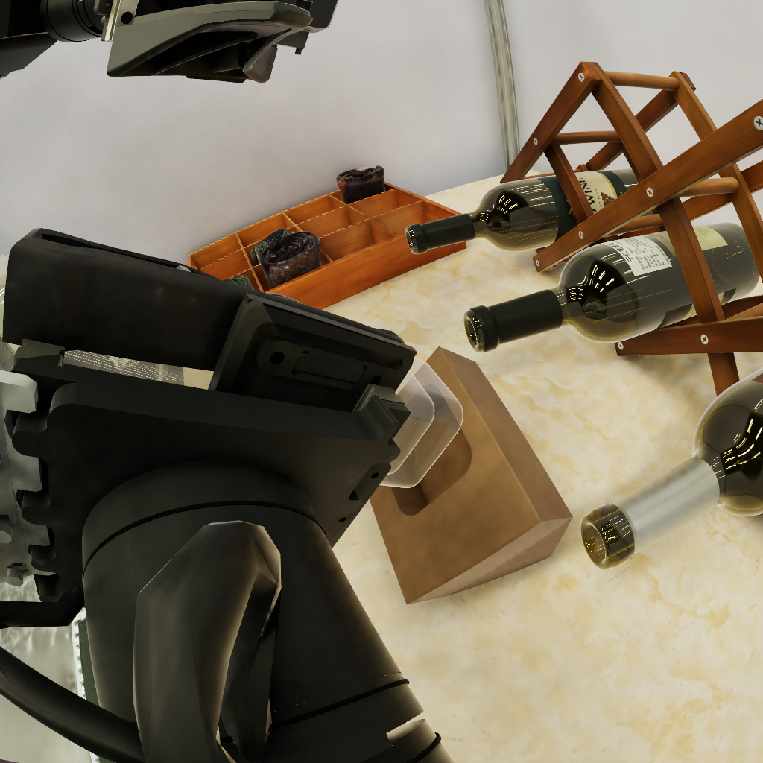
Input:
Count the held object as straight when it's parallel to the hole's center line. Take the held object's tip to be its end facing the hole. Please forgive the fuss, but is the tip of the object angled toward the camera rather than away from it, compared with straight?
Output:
Yes
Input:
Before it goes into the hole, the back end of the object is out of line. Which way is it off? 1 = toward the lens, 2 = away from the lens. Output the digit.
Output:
2
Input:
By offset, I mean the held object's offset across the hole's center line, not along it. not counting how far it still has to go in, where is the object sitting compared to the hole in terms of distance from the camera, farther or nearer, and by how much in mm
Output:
nearer, 2 mm
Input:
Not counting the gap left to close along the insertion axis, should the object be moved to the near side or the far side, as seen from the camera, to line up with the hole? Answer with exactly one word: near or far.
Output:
far
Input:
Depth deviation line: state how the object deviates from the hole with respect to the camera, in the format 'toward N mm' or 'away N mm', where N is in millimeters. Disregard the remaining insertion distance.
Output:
toward 2 mm
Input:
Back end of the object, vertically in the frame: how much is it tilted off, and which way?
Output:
2°, up
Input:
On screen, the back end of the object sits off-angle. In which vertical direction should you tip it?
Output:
Down
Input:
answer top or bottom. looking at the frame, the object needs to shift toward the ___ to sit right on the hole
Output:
bottom
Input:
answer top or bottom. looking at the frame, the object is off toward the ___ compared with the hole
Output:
top
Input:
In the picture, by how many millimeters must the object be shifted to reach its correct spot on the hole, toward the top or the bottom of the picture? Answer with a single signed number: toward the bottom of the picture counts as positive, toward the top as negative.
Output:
+14 mm
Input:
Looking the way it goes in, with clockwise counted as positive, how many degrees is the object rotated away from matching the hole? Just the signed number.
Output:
-10
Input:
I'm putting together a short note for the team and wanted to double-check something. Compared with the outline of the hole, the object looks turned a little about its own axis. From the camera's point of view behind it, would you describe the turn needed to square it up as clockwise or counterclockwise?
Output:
Clockwise
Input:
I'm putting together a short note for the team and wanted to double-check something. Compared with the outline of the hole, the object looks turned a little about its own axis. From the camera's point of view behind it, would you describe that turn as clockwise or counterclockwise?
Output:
Counterclockwise
